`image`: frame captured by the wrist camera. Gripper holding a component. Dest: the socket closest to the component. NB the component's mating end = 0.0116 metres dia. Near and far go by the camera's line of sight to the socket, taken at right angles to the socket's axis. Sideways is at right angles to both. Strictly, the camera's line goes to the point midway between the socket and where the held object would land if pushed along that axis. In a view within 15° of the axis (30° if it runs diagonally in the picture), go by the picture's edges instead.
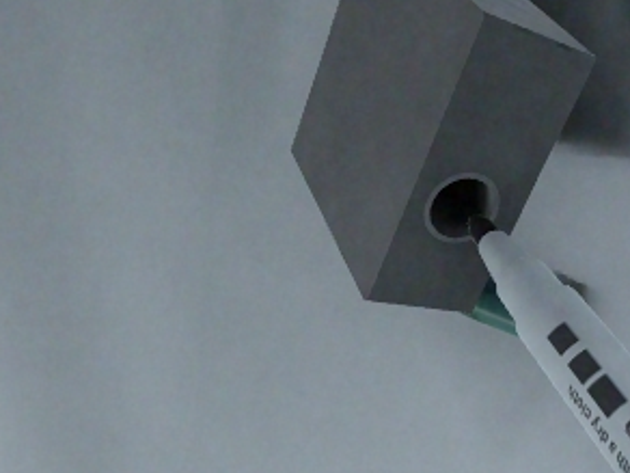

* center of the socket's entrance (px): (462, 208)
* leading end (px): (472, 217)
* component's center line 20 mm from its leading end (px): (521, 280)
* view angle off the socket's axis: 38°
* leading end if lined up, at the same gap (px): (465, 213)
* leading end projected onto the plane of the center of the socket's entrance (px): (469, 213)
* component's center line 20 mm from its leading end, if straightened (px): (518, 281)

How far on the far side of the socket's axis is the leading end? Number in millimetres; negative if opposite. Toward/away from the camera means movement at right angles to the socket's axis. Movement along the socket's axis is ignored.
1.7

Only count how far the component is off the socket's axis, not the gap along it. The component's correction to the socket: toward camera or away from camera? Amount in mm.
Toward camera, 1.7 mm.

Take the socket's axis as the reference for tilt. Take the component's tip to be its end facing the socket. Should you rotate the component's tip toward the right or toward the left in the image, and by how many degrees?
Toward the right, 2°
